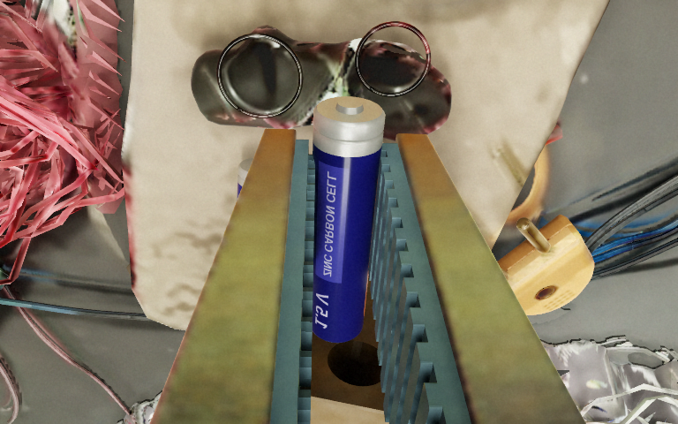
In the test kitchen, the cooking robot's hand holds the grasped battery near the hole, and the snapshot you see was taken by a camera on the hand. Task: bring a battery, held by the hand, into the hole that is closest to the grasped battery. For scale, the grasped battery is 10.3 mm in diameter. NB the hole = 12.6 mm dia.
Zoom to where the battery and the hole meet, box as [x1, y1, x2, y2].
[180, 104, 500, 424]
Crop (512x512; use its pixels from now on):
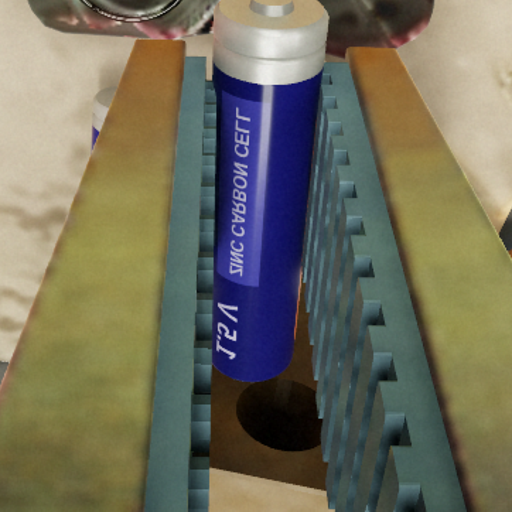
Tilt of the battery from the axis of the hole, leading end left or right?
right
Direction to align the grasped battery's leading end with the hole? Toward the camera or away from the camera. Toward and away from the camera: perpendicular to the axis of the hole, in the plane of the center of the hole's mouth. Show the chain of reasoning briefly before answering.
Leading end at [250, 351], hole at [284, 413]
Gap along the axis ≈ 11.0 mm
Pushed straight in, it lands at [237, 419]
Its miss has a component of 16.4 px toward the camera
Scale that way ≈ 5.73 px/mm
Offset = 16.4 / 5.73 = 2.9 mm
Answer: away
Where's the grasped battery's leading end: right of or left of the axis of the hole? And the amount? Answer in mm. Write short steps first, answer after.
Leading end at [250, 351], hole at [284, 413]
Gap along the axis ≈ 11.0 mm
Pushed straight in, it lands at [237, 419]
Its miss has a component of 45.0 px left
Scale that way ≈ 7.94 px/mm
Offset = 45.0 / 7.94 = 5.7 mm
Answer: 5.7 mm left
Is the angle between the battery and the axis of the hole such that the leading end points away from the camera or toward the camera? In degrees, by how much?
7° away
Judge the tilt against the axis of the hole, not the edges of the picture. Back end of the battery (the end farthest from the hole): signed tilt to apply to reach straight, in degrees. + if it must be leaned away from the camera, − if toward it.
7°
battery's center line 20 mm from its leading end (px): [258, 217]
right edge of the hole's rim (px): [333, 423]
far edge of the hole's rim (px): [290, 380]
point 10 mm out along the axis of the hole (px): [298, 352]
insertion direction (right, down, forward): [-0.14, 0.87, 0.47]
